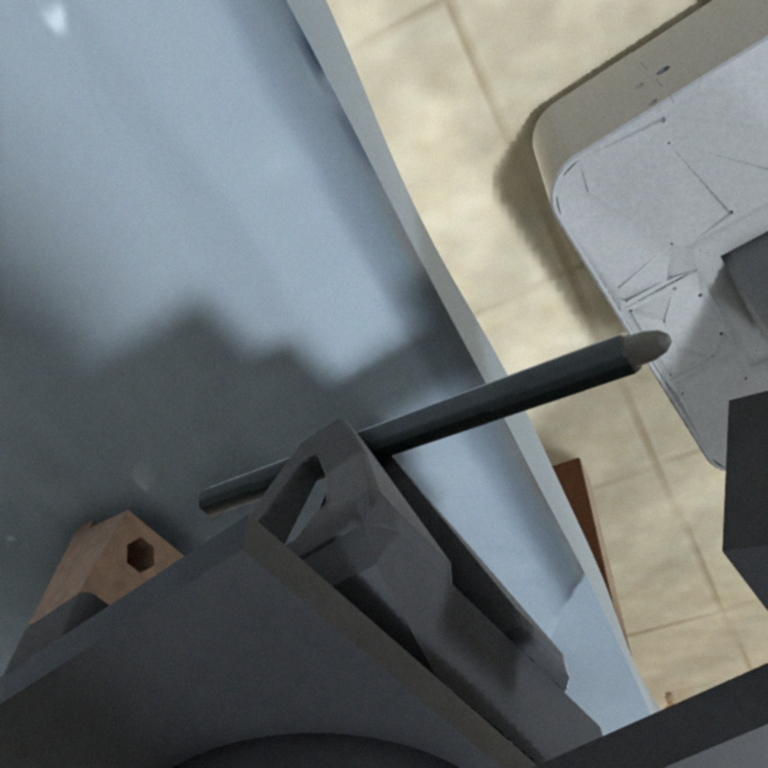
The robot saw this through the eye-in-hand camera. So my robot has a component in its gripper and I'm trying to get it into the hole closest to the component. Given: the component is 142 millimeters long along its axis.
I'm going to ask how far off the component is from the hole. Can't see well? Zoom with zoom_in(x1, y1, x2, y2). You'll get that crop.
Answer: zoom_in(80, 390, 320, 630)
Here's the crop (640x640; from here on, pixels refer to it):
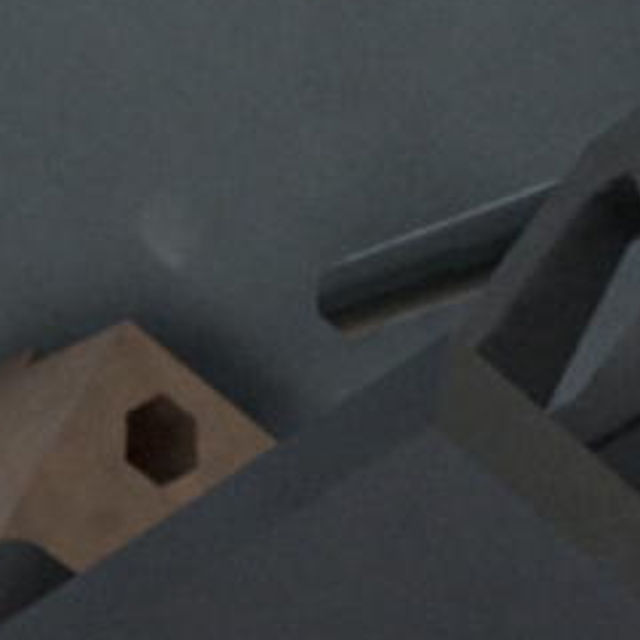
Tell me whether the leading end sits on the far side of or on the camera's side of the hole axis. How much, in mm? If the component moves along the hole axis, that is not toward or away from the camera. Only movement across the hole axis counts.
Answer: Far side, 3.2 mm
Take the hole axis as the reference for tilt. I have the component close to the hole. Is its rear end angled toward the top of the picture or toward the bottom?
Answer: Bottom
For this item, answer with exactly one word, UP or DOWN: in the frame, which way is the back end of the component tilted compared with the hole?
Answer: DOWN
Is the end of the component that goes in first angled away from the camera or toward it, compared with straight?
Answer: away
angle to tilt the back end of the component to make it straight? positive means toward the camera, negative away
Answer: -4°
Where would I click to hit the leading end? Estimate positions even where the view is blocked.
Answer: x=344, y=299
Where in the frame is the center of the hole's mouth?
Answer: x=162, y=440
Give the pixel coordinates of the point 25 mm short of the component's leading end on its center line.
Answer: x=490, y=247
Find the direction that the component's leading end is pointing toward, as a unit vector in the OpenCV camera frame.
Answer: [-0.74, 0.30, 0.61]
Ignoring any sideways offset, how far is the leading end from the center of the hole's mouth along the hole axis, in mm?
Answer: 33.7 mm
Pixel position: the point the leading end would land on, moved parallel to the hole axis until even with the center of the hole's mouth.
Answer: x=162, y=378
